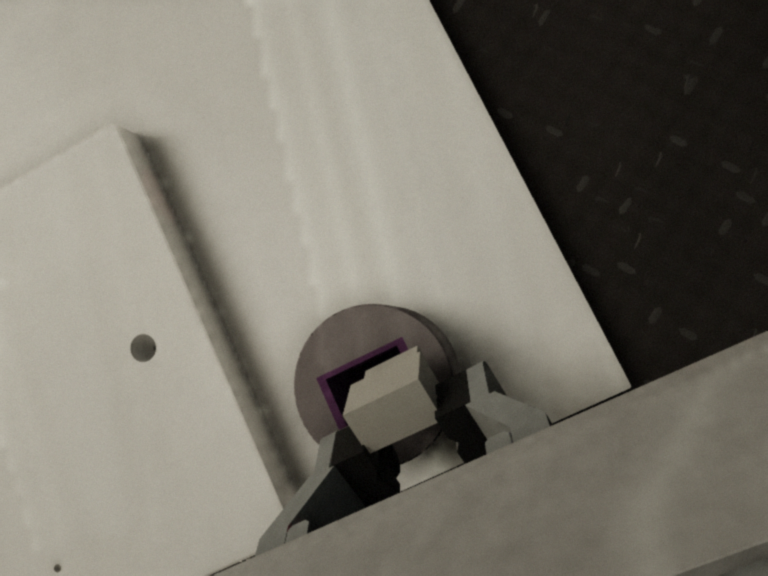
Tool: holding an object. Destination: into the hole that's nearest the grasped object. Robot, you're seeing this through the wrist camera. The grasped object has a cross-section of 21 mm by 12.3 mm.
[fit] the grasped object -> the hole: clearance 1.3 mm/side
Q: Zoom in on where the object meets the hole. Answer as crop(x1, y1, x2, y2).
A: crop(270, 190, 560, 480)
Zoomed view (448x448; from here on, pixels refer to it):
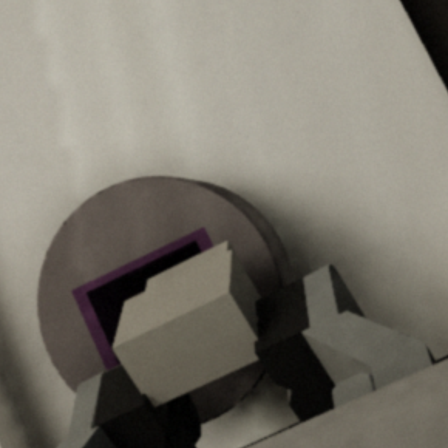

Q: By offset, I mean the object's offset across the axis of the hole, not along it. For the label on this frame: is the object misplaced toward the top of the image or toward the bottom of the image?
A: Top

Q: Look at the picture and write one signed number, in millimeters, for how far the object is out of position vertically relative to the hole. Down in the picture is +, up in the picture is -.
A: -5 mm

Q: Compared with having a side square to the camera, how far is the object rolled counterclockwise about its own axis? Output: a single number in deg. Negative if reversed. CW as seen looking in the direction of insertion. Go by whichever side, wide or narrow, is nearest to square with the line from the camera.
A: 36

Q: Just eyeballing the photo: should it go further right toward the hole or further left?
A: It should go further left.

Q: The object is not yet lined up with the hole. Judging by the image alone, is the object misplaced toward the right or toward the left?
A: Toward the right

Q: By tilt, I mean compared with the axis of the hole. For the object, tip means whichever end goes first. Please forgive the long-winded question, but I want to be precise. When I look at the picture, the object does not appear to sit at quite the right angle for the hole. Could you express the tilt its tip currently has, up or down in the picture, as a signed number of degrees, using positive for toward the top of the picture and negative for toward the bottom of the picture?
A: +22°

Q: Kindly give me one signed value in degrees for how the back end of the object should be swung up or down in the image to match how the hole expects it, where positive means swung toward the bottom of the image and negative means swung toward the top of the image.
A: -22°

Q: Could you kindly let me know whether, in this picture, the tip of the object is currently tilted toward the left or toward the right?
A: The tip is tilted toward the left.

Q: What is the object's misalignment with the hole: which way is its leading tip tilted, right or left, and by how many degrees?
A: Left, 6 degrees

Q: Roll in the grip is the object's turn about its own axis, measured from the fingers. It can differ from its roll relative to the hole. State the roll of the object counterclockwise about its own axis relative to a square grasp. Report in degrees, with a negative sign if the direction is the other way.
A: 0

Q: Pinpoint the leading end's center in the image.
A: [198, 278]

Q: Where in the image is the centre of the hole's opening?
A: [156, 302]

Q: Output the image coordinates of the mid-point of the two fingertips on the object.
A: [225, 349]

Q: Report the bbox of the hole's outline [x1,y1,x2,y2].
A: [86, 240, 229, 364]

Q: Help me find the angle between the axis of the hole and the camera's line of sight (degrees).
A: 13°

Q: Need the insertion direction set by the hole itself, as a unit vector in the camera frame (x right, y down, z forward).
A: [0.20, 0.06, 0.98]

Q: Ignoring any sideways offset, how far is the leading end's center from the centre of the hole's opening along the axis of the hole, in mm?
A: Hard to tell when looking along the axis: roughly 0 to 21 mm. A side view would settle it.

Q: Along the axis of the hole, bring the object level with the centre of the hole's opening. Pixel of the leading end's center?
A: [205, 275]
